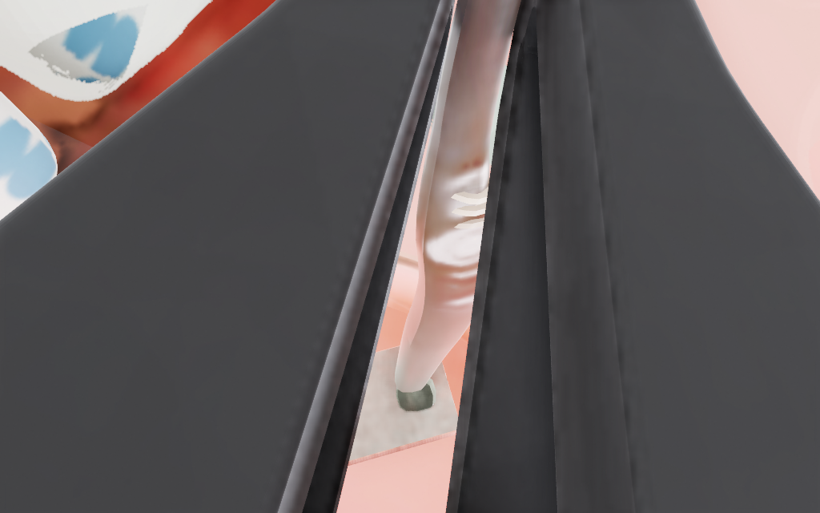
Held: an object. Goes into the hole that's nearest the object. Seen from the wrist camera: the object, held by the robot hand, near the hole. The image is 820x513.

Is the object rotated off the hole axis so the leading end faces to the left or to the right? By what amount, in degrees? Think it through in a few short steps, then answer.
Leading end at (410, 378)
50 mm back along its center line: (426, 326)
If it were straight, that would be at (420, 343)
The difference has a component of 6.6 px to the right
At about 5.11 px/mm, that's 6.6 / 5.11 = 1.3 mm
Its top leans asin(1.3 / 50) = 1° that way, so its leading end points to the left
Final answer: Left, 1 degree
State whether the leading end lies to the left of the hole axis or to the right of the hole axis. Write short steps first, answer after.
Leading end at (410, 378), hole at (416, 393)
Gap along the axis ≈ 5.2 mm
Pushed straight in, it lands at (409, 381)
Its miss has a component of 6.7 px to the left
Scale that way ≈ 3.78 px/mm
Offset = 6.7 / 3.78 = 1.8 mm
Final answer: Left
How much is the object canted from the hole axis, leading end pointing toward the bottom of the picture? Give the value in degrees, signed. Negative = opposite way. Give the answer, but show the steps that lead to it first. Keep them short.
Leading end at (410, 378)
50 mm back along its center line: (426, 326)
If it were straight, that would be at (420, 343)
The difference has a component of 17.3 px toward the top of the picture
At about 5.06 px/mm, that's 17.3 / 5.06 = 3.4 mm
Its top leans asin(3.4 / 50) = 4° that way, so its leading end points toward the bottom of the picture
Final answer: 4
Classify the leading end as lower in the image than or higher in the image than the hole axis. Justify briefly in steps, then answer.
Leading end at (410, 378), hole at (416, 393)
Gap along the axis ≈ 5.2 mm
Pushed straight in, it lands at (409, 381)
Its miss has a component of 11.7 px toward the top of the picture
Scale that way ≈ 3.81 px/mm
Offset = 11.7 / 3.81 = 3.1 mm
Final answer: Higher
